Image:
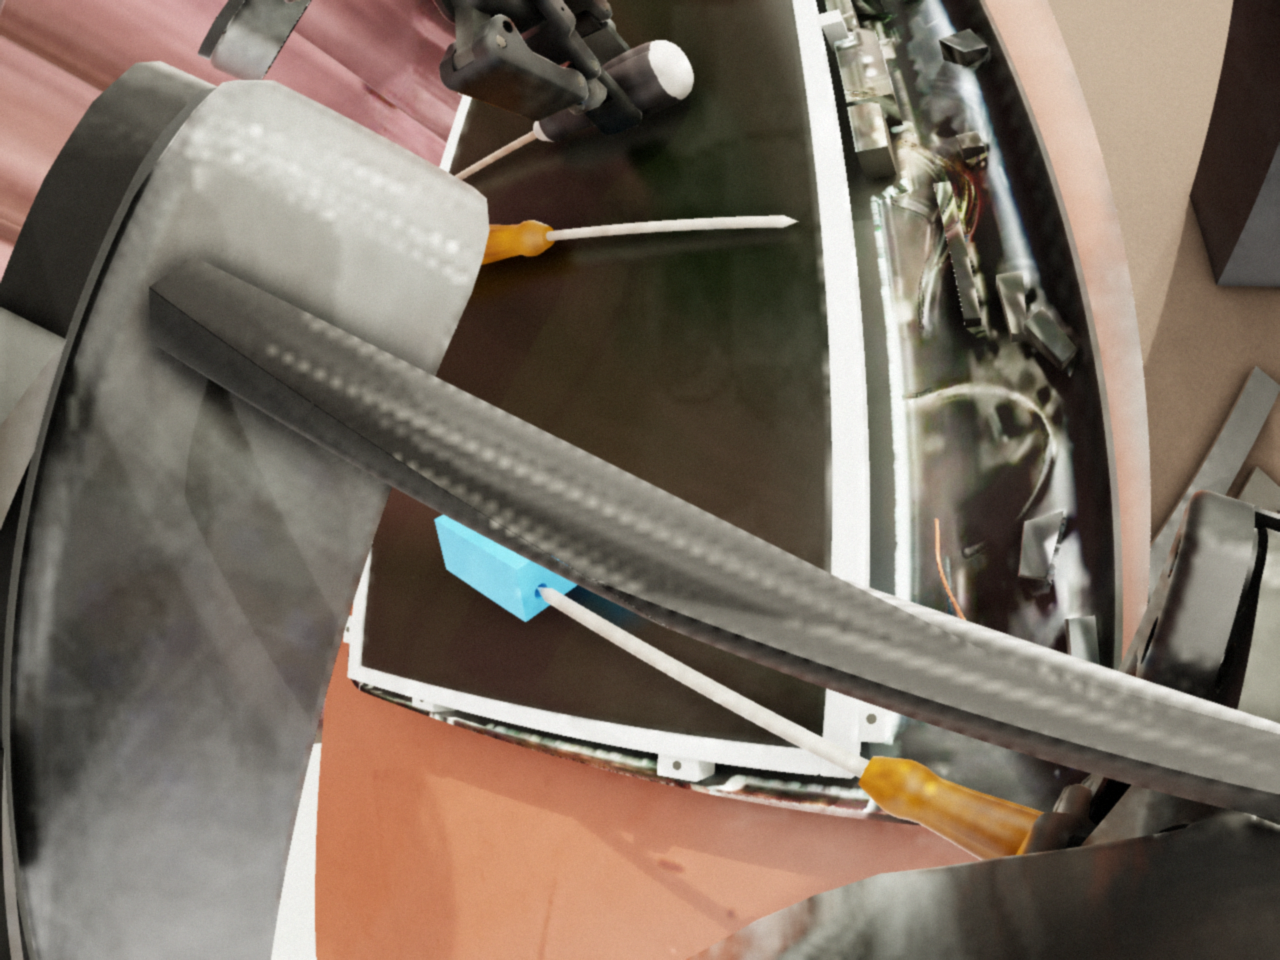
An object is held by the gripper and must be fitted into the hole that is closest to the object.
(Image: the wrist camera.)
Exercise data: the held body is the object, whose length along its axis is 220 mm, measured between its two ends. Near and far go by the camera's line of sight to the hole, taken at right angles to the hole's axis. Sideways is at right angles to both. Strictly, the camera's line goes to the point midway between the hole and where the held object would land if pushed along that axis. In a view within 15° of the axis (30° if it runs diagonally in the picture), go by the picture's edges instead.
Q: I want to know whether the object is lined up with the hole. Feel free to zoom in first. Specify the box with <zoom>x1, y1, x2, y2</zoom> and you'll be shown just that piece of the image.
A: <zoom>500, 530, 600, 630</zoom>
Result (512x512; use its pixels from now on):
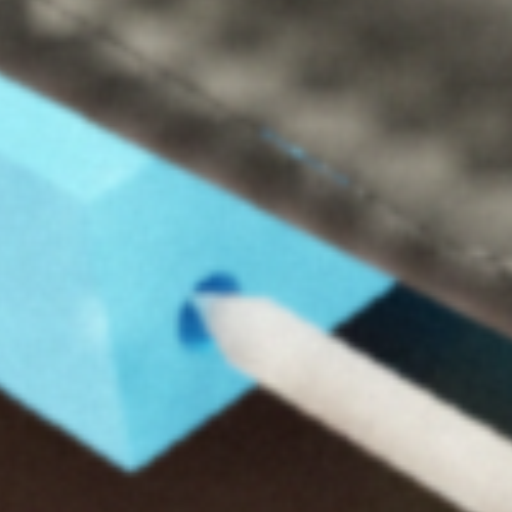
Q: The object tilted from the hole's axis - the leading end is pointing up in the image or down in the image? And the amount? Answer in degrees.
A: Up, 1°
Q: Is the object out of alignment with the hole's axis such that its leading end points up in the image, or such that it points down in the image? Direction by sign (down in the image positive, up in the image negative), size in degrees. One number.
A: -1
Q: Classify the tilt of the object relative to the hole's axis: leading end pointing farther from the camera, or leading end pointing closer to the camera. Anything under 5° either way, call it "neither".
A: neither
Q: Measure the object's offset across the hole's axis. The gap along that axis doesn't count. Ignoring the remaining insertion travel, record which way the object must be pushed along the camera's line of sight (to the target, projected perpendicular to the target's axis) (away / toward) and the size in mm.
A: Away, 3.5 mm
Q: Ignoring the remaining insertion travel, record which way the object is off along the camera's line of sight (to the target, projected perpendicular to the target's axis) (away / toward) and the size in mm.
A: Toward, 3.5 mm
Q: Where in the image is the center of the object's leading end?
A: [185, 292]
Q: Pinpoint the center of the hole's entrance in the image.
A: [209, 313]
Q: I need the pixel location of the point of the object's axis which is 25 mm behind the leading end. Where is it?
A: [461, 460]
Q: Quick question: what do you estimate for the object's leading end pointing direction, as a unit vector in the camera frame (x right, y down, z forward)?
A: [-0.76, -0.30, 0.57]
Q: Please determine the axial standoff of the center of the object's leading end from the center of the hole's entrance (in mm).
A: 0.1 mm
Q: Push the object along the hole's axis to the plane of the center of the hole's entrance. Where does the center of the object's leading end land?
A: [183, 291]
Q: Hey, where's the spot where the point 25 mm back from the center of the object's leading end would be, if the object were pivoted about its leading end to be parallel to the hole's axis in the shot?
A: [468, 457]
